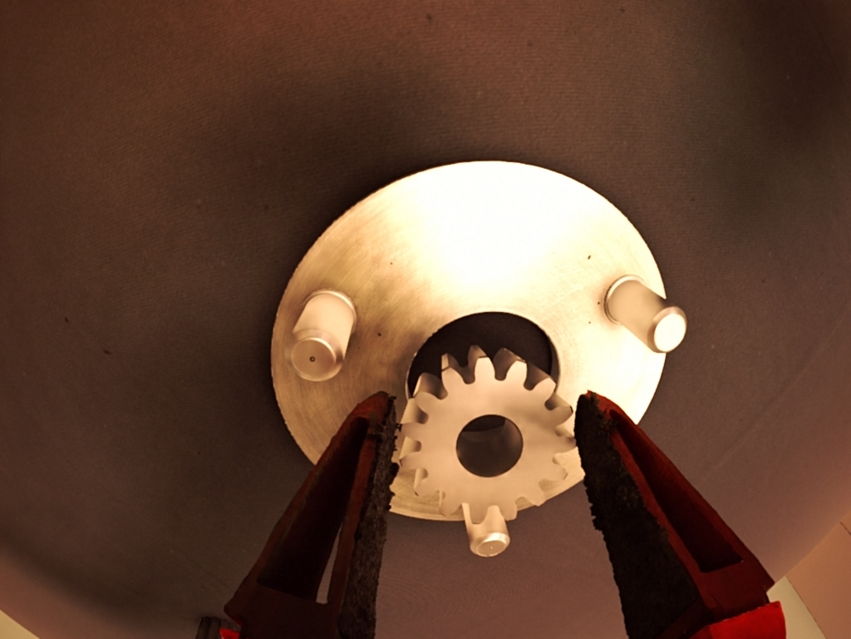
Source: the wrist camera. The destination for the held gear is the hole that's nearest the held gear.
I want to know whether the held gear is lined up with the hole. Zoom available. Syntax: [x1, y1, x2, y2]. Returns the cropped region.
[280, 220, 570, 510]
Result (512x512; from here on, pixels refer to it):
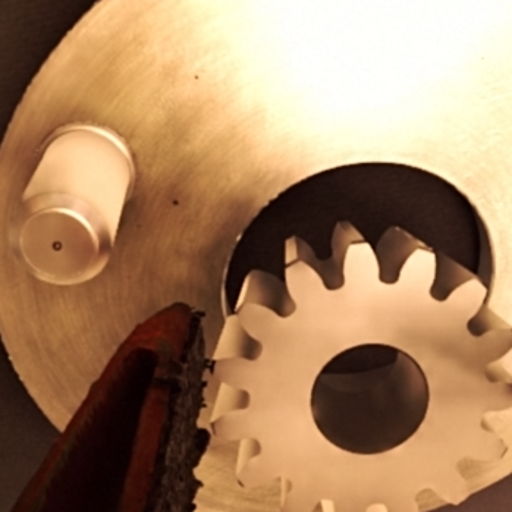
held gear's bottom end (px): (353, 348)
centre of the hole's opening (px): (363, 292)
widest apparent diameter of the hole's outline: 275 px
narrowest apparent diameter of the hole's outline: 226 px
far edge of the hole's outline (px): (394, 389)
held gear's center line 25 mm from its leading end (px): (370, 399)
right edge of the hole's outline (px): (492, 246)
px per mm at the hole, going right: 5.5
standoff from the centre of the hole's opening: 1.51 cm
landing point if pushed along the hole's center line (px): (338, 299)
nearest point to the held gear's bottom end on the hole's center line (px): (381, 340)

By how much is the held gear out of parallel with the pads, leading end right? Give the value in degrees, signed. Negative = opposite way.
0

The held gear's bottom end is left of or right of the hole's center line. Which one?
left

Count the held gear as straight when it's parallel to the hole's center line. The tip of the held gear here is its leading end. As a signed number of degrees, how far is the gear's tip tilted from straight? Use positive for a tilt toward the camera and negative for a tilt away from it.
-22°

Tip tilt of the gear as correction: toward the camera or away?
As correction, the tip should be tilted 22° toward the camera.
